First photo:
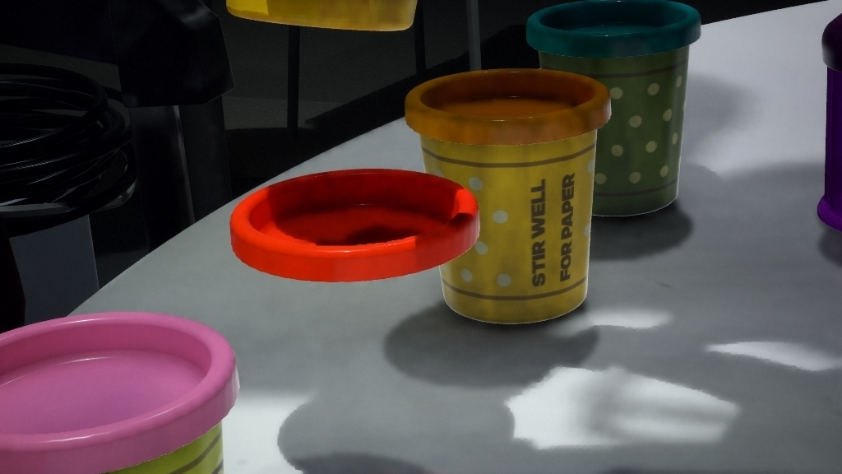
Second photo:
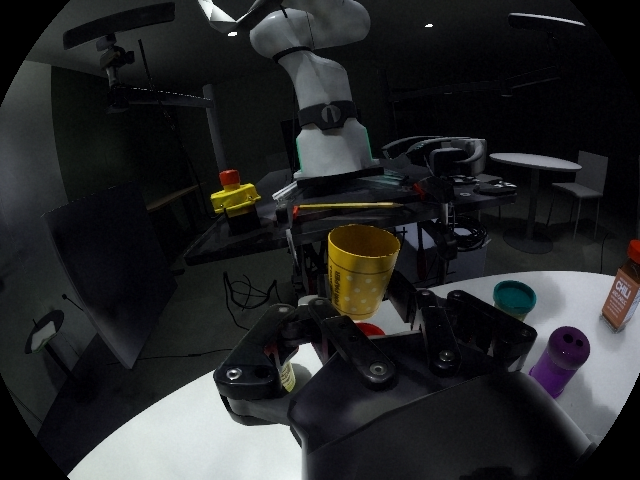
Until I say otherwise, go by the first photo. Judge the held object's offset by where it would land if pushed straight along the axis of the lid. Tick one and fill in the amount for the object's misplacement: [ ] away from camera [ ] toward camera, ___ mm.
Away from camera, 4.4 mm
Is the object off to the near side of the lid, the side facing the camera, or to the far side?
far
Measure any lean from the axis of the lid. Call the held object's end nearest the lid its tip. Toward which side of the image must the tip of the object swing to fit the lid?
Right
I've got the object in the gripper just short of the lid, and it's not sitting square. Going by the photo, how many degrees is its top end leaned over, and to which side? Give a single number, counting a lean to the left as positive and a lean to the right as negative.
-10°
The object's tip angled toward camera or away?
toward
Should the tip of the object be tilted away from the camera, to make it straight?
Yes
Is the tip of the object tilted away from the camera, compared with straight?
No
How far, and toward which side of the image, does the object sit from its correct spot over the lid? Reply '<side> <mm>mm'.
left 4.2mm
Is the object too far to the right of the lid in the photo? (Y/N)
N
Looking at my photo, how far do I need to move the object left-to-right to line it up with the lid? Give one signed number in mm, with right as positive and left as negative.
+4.2 mm
